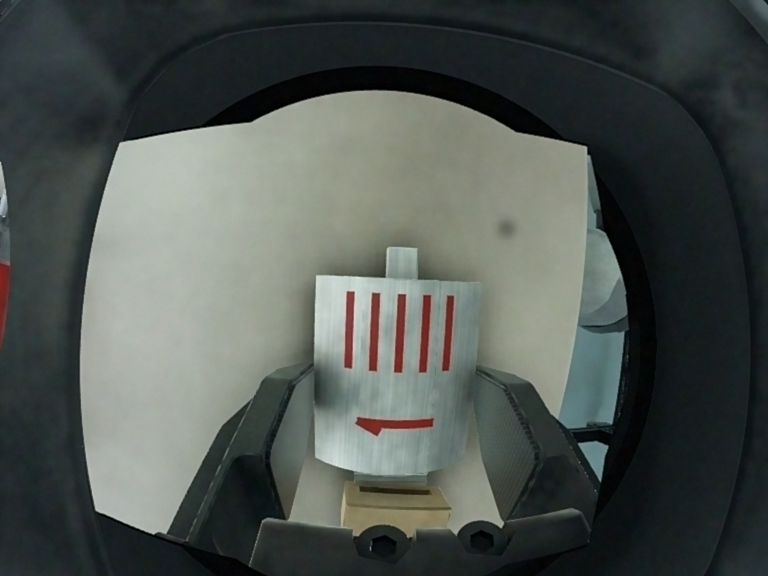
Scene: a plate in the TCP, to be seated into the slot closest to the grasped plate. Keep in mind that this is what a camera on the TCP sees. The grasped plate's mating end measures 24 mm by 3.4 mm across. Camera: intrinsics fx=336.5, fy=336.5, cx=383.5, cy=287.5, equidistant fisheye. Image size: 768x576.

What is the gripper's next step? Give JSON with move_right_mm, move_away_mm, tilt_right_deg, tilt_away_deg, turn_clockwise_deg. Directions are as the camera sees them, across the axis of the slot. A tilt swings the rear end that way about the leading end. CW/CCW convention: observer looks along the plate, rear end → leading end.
{"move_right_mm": 2.4, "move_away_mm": -0.2, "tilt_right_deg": 5, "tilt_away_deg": 8, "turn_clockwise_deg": -4}
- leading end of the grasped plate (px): (389, 484)
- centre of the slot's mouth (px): (395, 491)
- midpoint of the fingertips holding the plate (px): (394, 371)
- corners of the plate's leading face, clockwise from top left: (354, 480), (424, 481), (426, 487), (353, 486)
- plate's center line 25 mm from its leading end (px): (394, 419)
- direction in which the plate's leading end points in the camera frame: [-0.04, 1.00, 0.03]
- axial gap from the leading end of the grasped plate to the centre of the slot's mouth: 2 mm
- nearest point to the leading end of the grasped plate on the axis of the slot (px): (396, 486)
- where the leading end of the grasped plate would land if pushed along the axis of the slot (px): (388, 489)
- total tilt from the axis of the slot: 9.3°
